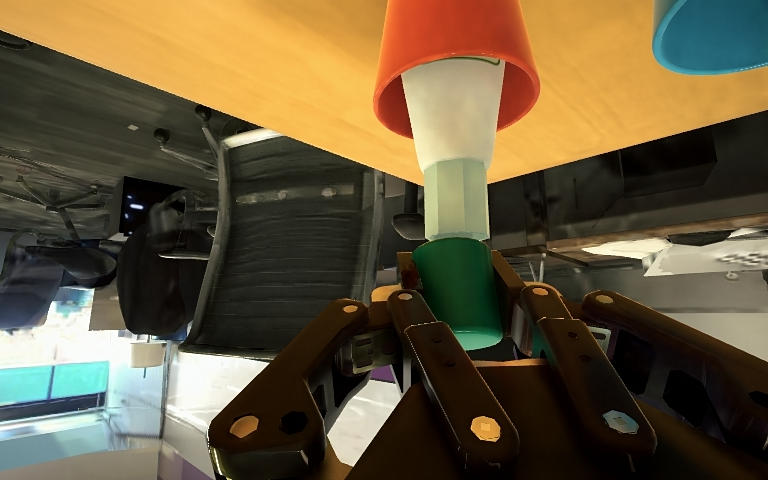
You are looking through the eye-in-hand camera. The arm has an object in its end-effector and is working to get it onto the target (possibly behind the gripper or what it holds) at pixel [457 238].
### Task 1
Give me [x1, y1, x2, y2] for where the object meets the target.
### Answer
[330, 180, 530, 380]
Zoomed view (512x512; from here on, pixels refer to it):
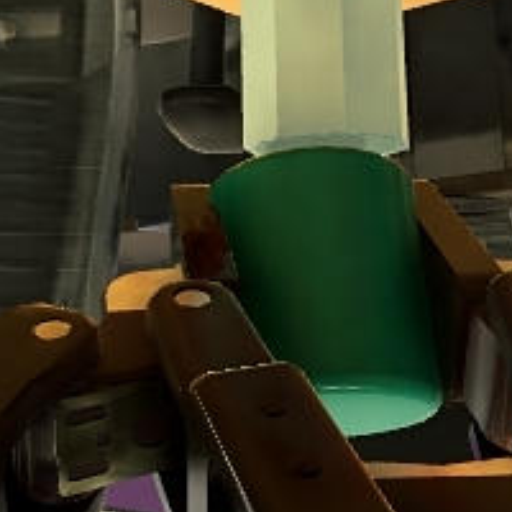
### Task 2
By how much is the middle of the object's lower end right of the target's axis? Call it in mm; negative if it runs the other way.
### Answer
-3.5
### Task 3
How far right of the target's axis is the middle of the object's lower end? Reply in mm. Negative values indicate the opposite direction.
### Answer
-3.5
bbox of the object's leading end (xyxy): [205, 140, 411, 230]
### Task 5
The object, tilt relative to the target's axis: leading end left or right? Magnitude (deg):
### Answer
4 degrees left
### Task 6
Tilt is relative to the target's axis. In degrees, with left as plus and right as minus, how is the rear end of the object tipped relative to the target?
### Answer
-4°
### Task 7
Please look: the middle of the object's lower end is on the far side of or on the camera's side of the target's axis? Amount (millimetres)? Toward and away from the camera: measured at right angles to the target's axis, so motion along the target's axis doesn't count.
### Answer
Hard to tell from this view: probably between 14.0 mm to the camera's side and 4.0 mm to the camera's side. A closer look or another angle would help.
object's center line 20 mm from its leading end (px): [318, 302]
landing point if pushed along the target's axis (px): [305, 142]
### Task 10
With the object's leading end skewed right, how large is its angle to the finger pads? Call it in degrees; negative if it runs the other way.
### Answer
2
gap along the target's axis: 8.1 mm
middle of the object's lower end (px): [307, 189]
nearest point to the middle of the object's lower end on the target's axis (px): [327, 194]
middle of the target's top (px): [326, 148]
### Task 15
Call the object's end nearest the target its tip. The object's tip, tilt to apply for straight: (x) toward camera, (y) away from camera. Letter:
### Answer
x
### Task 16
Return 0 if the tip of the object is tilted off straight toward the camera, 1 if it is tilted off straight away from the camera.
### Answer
1
